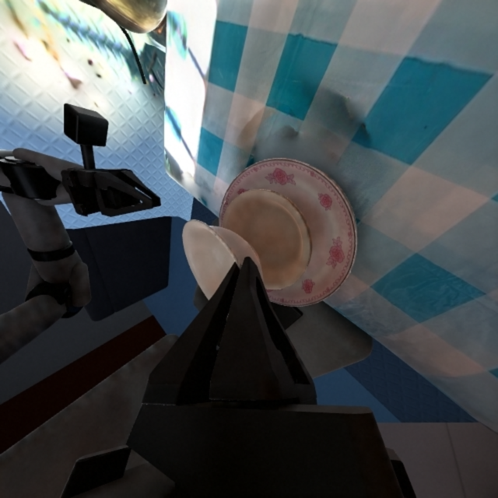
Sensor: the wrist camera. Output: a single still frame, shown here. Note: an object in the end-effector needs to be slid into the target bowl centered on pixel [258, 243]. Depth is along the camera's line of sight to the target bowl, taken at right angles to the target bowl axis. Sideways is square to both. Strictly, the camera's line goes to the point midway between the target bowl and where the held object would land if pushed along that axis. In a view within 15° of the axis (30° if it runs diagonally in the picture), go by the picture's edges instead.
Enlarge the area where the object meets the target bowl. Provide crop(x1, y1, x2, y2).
crop(170, 100, 370, 300)
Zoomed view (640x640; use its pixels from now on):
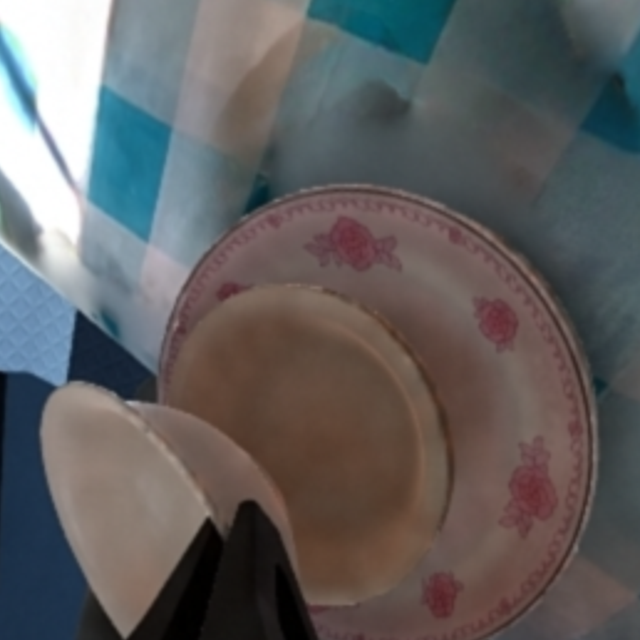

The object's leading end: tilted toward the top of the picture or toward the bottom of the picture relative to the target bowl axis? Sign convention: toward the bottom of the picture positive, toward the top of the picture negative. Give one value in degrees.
-1

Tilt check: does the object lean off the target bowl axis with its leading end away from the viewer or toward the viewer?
toward

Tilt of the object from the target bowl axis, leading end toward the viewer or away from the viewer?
toward

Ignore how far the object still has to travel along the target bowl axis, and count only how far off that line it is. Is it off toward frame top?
No

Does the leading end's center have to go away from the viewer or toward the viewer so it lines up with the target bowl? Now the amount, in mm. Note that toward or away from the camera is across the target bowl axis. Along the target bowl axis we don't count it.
toward, 15.6 mm

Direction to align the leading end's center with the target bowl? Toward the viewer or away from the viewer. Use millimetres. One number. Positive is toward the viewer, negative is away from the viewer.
+15.6

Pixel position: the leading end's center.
(241, 506)

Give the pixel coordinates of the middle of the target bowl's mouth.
(282, 457)

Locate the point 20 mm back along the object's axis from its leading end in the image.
(197, 532)

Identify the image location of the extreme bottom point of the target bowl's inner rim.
(355, 591)

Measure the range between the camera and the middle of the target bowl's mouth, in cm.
17.6 cm

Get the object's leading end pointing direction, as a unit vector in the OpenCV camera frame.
[0.71, -0.40, 0.58]

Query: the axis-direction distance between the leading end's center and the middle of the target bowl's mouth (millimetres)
14.1 mm

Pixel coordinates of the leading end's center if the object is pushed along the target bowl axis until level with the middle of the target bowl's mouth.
(264, 492)
